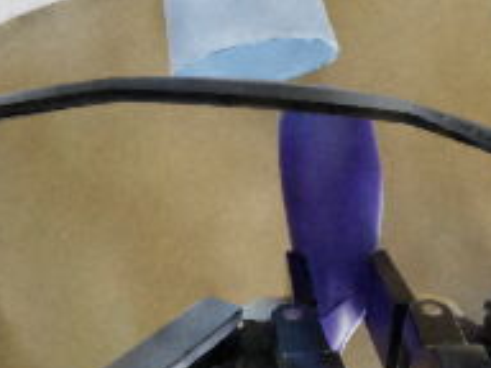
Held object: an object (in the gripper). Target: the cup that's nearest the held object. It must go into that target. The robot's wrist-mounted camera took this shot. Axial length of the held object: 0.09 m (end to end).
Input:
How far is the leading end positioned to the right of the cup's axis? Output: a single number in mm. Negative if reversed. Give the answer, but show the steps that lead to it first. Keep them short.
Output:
Leading end at (320, 86), cup at (255, 67)
Gap along the axis ≈ 5.2 mm
Pushed straight in, it lands at (316, 71)
Its miss has a component of 58.9 px to the right
Scale that way ≈ 3.32 px/mm
Offset = 58.9 / 3.32 = 17.7 mm
Answer: 17.7
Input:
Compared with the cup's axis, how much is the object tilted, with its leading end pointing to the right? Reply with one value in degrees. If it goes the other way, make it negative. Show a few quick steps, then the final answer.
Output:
Leading end at (320, 86)
50 mm back along its center line: (334, 244)
If it were straight, that would be at (351, 242)
The difference has a component of 17.3 px to the left
At about 3.22 px/mm, that's 17.3 / 3.22 = 5.4 mm
Its rear end leans asin(5.4 / 50) = 6° that way, so its leading end points to the right
Answer: 6
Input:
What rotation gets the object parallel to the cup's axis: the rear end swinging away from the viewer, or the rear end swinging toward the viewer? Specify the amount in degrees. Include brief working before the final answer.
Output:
If it were straight, the object would be seen about 78° from end-on
It's seen about 74° from end-on
Its rear end leans 78 - 74 = 4° toward the viewer, so its leading end points away from the viewer
Answer: away, 4°
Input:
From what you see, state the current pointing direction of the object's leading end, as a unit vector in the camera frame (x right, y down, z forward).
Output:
[-0.07, -1.00, -0.02]
